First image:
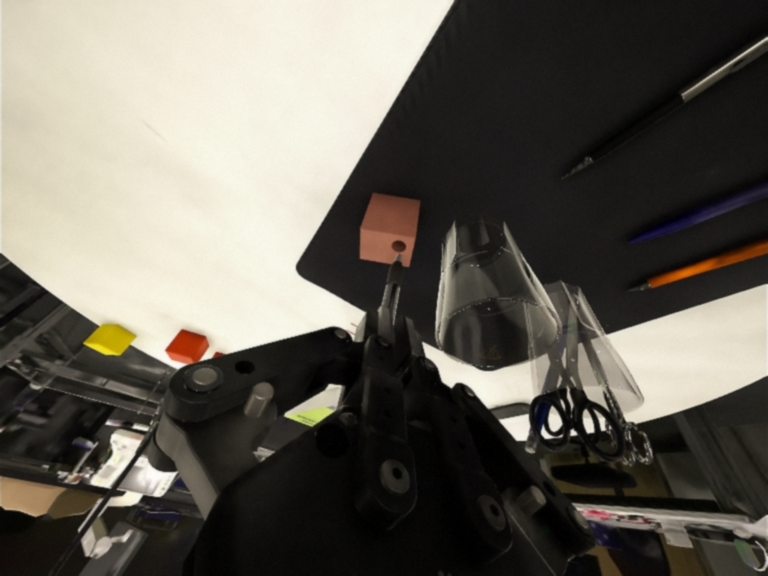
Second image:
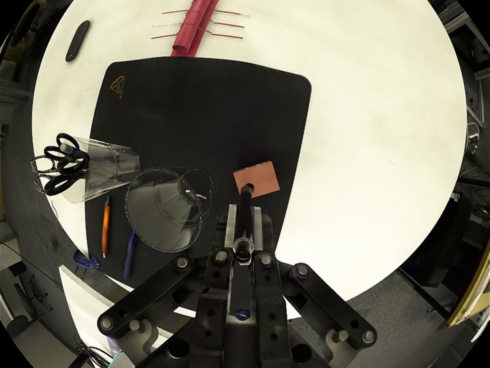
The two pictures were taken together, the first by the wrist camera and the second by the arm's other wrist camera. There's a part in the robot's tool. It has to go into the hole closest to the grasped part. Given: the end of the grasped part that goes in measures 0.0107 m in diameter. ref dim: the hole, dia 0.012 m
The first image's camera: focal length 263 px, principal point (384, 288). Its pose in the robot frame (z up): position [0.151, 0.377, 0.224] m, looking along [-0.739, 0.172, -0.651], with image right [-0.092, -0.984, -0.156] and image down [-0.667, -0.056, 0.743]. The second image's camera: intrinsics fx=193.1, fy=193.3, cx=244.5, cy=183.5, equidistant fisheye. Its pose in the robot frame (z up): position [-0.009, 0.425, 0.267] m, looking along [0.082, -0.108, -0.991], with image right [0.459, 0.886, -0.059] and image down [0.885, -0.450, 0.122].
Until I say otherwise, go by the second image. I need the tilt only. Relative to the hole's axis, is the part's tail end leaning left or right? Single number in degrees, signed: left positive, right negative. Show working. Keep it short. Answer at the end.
Leading end at (246, 186)
50 mm back along its center line: (245, 200)
If it were straight, that would be at (243, 194)
The difference has a component of 2.5 px right
At about 1.23 px/mm, that's 2.5 / 1.23 = 2.0 mm
Its tail end leans asin(2.0 / 50) = 2° that way, so its leading end points left
=> -2

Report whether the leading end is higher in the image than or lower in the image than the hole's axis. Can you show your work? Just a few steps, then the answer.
Leading end at (246, 186), hole at (249, 188)
Gap along the axis ≈ 5.4 mm
Pushed straight in, it lands at (246, 185)
Its miss has a component of 2.7 px up in the image
Scale that way ≈ 0.9 px/mm
Offset = 2.7 / 0.9 = 3.0 mm
=> Higher

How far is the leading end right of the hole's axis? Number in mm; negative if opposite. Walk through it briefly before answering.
Leading end at (246, 186), hole at (249, 188)
Gap along the axis ≈ 5.4 mm
Pushed straight in, it lands at (246, 185)
Its miss has a component of 2.6 px left
Scale that way ≈ 0.91 px/mm
Offset = 2.6 / 0.91 = 2.9 mm
=> -2.9

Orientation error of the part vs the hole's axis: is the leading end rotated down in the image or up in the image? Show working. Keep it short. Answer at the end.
Leading end at (246, 186)
50 mm back along its center line: (245, 200)
If it were straight, that would be at (243, 194)
The difference has a component of 5.2 px down in the image
At about 1.21 px/mm, that's 5.2 / 1.21 = 4.3 mm
Its tail end leans asin(4.3 / 50) = 5° that way, so its leading end points up in the image
=> Up
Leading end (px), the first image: (399, 254)
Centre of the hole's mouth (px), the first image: (398, 246)
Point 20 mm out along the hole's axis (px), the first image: (395, 263)
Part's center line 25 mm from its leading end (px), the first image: (395, 274)
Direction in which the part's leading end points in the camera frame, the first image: [0.16, -0.68, 0.72]
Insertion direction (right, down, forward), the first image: [0.16, -0.74, 0.65]
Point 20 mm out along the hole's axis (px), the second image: (248, 191)
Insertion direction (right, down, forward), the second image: [0.06, -0.12, 0.99]
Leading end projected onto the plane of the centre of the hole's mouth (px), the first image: (400, 250)
